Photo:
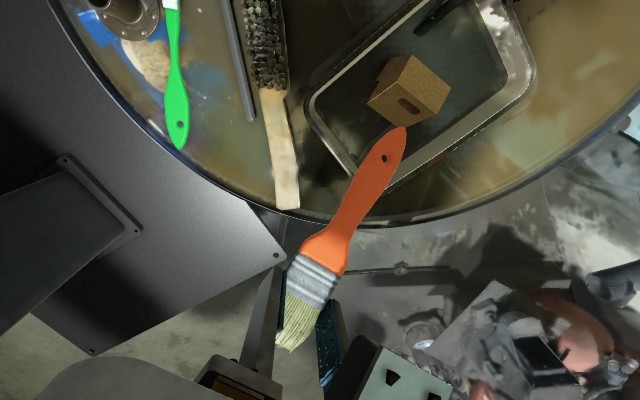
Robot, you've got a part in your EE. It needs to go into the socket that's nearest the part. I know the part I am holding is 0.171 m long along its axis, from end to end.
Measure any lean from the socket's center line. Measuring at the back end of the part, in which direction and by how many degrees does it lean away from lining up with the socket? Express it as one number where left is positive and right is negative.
+2°
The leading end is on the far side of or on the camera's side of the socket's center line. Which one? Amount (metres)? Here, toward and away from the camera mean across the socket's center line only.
Camera's side, 0.0019 m
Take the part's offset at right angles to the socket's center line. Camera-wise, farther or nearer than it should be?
Nearer
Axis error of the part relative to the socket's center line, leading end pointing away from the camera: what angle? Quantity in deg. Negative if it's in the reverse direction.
-2
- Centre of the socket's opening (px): (408, 106)
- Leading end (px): (402, 128)
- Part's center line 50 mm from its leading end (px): (366, 187)
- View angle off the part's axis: 64°
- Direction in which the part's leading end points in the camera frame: [0.53, -0.84, 0.10]
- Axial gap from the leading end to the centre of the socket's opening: 0.0179 m
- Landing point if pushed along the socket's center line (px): (414, 107)
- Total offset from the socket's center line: 0.0041 m
